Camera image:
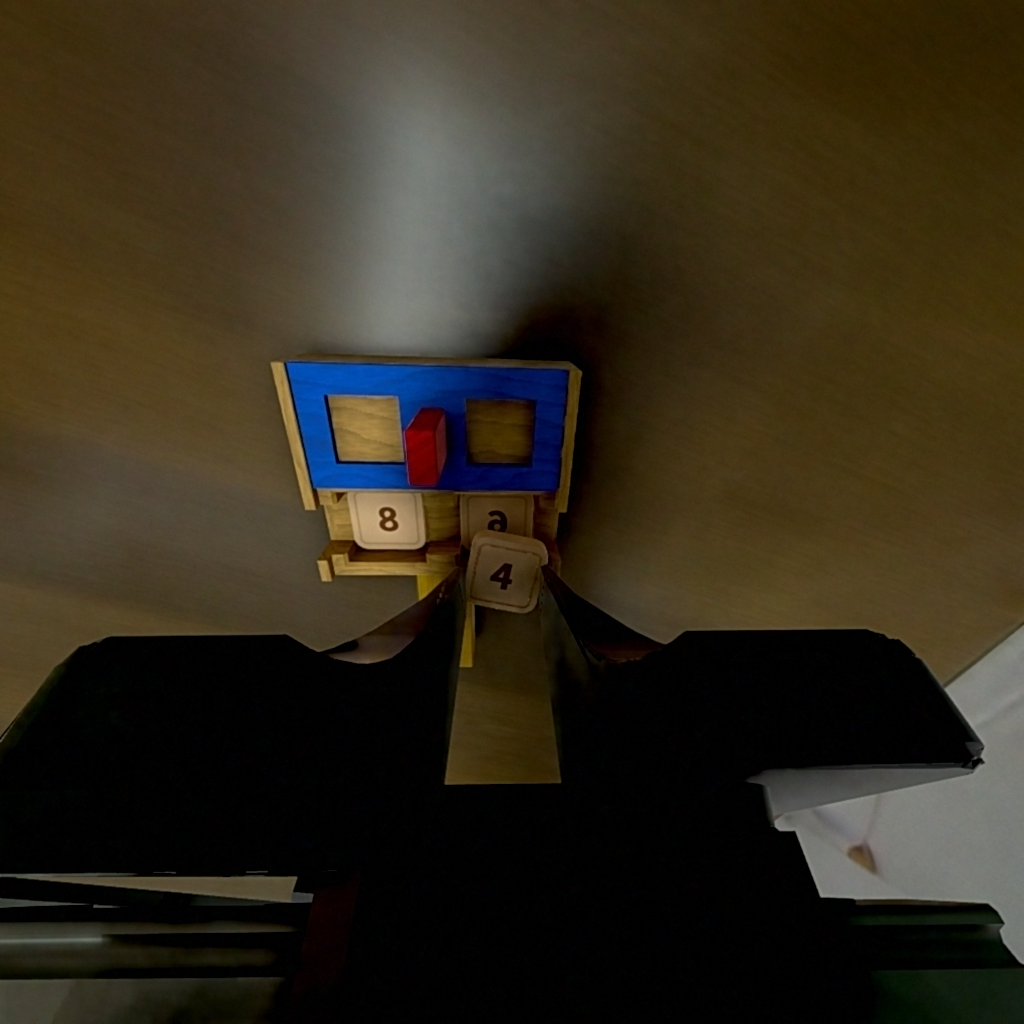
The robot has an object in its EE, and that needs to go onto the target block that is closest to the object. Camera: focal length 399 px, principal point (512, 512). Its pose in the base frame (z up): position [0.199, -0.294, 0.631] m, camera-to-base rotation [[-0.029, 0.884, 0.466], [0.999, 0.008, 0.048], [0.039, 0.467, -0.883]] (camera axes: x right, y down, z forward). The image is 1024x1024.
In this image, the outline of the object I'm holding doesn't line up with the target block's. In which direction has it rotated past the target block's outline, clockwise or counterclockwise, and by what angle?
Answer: Clockwise, 11°.
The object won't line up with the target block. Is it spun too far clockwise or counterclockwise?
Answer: It's spun 11° too far clockwise.
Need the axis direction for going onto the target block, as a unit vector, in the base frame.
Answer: [0.00, 0.00, -1.00]
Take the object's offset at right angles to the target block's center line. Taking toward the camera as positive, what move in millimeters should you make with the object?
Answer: 14 mm
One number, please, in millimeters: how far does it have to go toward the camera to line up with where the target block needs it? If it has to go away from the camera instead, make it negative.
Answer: +14 mm
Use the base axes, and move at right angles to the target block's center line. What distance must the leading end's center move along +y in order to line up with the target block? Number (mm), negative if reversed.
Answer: -3
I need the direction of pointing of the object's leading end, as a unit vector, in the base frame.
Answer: [0.17, 0.02, -0.99]
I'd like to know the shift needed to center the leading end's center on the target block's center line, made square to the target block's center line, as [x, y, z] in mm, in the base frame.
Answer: [-14.0, -3.1, 0.0]
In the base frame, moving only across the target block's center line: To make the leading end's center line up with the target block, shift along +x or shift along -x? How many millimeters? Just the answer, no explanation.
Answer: -x, 14 mm
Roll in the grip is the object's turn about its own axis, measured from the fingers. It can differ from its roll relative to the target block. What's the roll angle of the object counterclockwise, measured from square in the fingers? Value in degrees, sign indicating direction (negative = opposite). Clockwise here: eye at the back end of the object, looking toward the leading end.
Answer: -13
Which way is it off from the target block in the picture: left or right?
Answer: Right
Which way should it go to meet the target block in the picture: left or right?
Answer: Left
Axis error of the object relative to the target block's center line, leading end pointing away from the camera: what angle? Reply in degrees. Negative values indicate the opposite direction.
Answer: 10
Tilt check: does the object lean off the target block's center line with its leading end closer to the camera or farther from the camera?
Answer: Farther
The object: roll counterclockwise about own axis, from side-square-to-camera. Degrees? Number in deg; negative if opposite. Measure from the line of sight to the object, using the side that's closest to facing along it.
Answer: -12
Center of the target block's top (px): (496, 522)
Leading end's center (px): (504, 567)
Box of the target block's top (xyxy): [459, 488, 535, 553]
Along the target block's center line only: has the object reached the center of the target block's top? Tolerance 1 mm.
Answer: No
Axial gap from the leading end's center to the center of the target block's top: 10 mm
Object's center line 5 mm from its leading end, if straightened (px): (505, 575)
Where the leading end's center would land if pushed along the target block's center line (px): (504, 552)
